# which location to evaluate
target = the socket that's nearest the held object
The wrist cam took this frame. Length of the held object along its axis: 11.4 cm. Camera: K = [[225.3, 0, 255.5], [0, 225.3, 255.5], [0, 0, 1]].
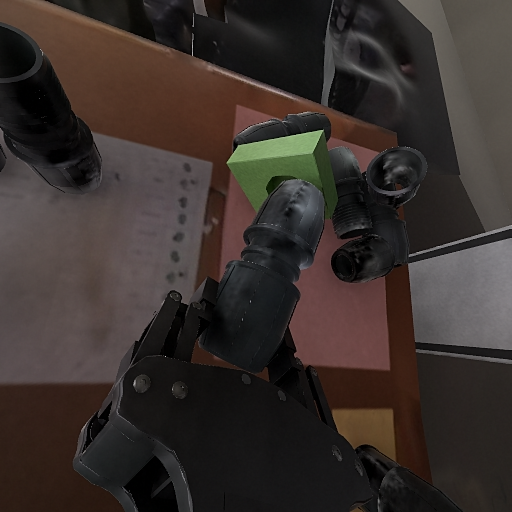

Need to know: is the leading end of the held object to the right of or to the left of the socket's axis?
Right

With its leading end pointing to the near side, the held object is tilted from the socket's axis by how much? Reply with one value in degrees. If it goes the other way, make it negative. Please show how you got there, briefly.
Leading end at (300, 197)
50 mm back along its center line: (274, 256)
If it were straight, that would be at (273, 256)
The difference has a component of 0.3 px to the near side
At about 0.67 px/mm, that's 0.3 / 0.67 = 0.4 mm
Its back end leans asin(0.4 / 50) = 0° that way
Answer: 0

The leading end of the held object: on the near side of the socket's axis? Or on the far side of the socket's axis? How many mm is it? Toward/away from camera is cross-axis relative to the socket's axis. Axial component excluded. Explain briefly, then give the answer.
Leading end at (300, 197), socket at (289, 195)
Gap along the axis ≈ 17.7 mm
Pushed straight in, it lands at (308, 179)
Its miss has a component of 21.9 px to the near side
Scale that way ≈ 0.9 px/mm
Offset = 21.9 / 0.9 = 24.3 mm
Answer: 24.3 mm to the near side
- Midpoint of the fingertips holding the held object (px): (242, 316)
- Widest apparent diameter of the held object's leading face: 49 px
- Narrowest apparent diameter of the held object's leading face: 34 px
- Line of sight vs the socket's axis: 50 degrees
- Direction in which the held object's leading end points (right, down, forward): [0.40, -0.83, 0.39]
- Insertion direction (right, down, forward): [0.41, -0.83, 0.38]
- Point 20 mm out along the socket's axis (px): (280, 213)
